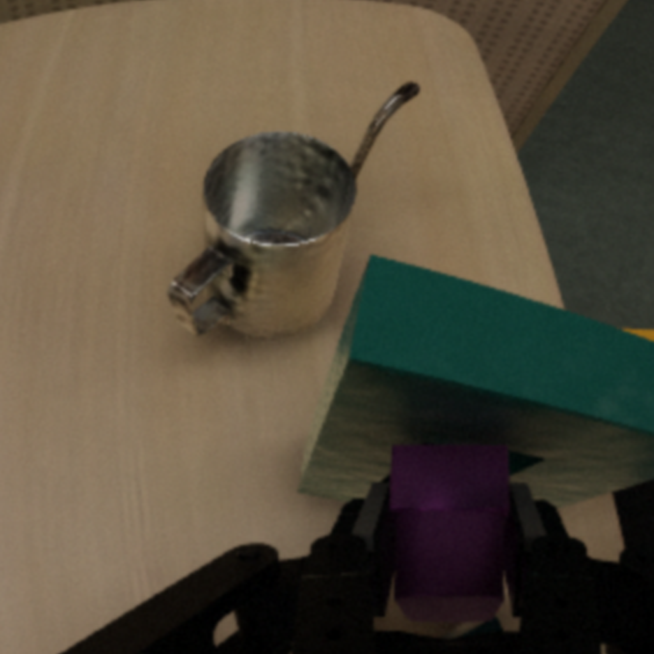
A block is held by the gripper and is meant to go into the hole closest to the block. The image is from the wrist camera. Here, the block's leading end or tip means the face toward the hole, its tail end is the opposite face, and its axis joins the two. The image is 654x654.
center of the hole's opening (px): (451, 472)
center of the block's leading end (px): (449, 486)
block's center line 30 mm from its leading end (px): (449, 581)
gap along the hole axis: 7.7 mm
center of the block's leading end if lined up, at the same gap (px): (449, 494)
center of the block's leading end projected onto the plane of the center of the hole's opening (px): (452, 462)

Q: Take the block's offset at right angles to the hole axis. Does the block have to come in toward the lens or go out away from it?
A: out

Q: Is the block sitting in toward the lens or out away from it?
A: in

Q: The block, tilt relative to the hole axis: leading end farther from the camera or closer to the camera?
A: farther

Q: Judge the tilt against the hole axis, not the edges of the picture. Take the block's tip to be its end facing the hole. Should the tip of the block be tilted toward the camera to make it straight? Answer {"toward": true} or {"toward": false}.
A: {"toward": true}

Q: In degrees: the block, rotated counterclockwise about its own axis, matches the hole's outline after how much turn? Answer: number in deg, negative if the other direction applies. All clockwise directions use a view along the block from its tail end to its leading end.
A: -20

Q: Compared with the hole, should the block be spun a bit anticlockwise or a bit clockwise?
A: clockwise
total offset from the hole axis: 12.3 mm
